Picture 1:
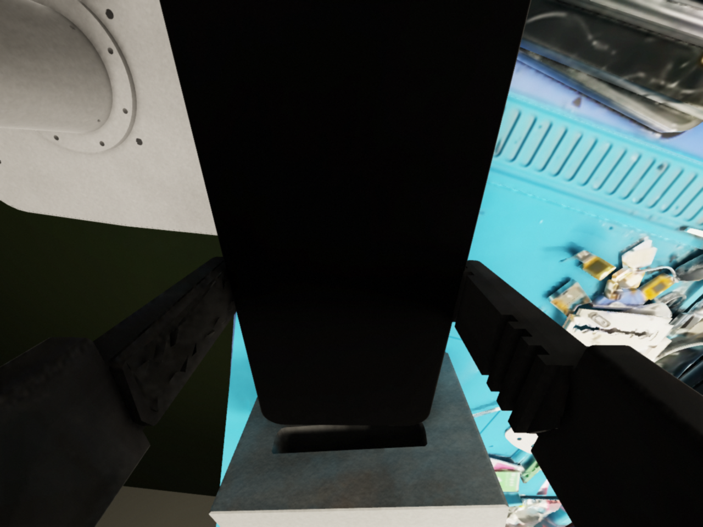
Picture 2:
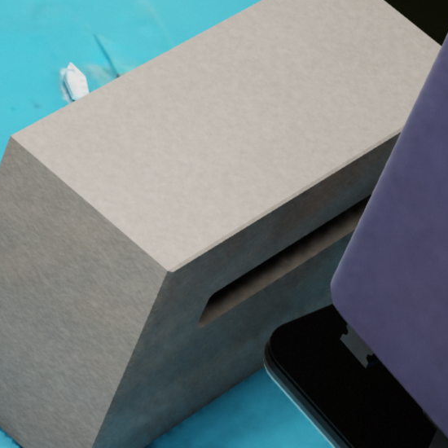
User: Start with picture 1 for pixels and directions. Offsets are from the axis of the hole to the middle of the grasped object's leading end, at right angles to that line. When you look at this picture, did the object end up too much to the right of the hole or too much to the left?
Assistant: right
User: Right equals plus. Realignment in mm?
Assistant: -1.4 mm
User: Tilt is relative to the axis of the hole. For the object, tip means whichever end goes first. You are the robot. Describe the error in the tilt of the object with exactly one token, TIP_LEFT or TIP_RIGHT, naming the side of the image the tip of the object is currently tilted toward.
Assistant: TIP_LEFT
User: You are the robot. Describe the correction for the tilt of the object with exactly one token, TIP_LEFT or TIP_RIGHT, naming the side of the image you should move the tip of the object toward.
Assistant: TIP_RIGHT
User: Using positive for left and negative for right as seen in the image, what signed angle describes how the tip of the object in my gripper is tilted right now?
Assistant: 10°
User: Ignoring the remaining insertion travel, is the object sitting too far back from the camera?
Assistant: No.
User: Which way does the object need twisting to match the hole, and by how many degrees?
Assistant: Clockwise, 2°
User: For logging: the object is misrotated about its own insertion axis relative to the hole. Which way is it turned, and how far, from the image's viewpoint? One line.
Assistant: counterclockwise 2 degrees
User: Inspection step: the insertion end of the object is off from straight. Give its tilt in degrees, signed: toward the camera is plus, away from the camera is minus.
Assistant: -4°
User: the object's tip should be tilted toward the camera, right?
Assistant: yes
